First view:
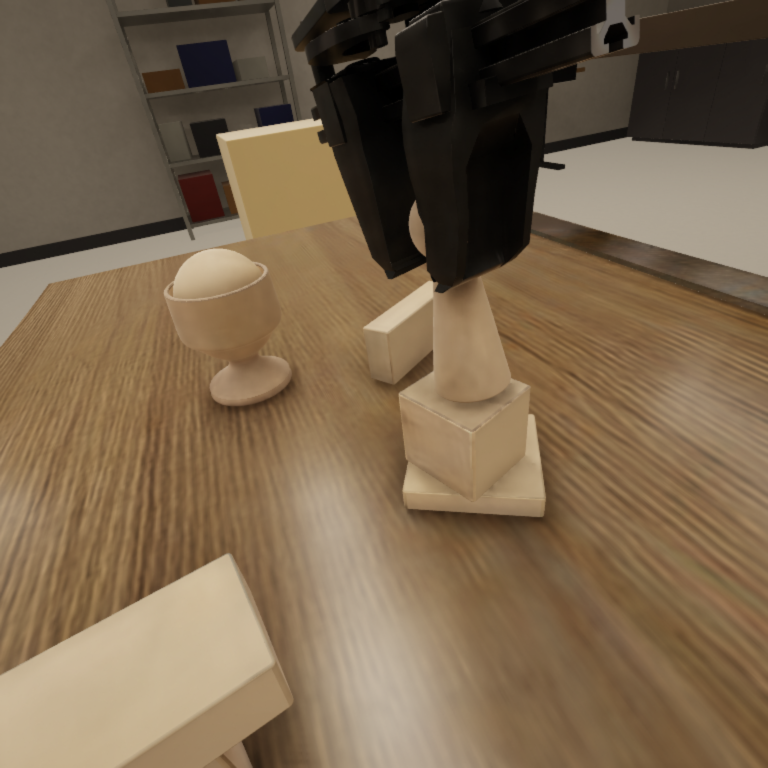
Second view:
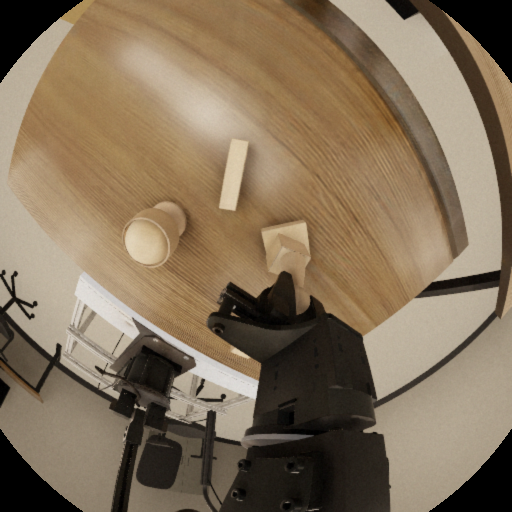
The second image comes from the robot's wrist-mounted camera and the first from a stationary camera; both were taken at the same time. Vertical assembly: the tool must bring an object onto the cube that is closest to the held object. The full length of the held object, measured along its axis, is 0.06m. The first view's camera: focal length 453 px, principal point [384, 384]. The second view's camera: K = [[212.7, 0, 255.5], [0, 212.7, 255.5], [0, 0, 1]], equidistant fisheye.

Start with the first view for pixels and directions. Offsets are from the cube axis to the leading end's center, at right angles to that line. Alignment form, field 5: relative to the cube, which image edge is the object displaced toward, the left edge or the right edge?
Right edge

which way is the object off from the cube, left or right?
right

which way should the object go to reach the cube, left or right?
left

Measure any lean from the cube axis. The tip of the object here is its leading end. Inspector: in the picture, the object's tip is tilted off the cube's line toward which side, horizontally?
Right

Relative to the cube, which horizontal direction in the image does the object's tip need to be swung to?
Left

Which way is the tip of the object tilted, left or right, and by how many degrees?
Right, 6 degrees

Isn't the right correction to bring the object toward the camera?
Yes
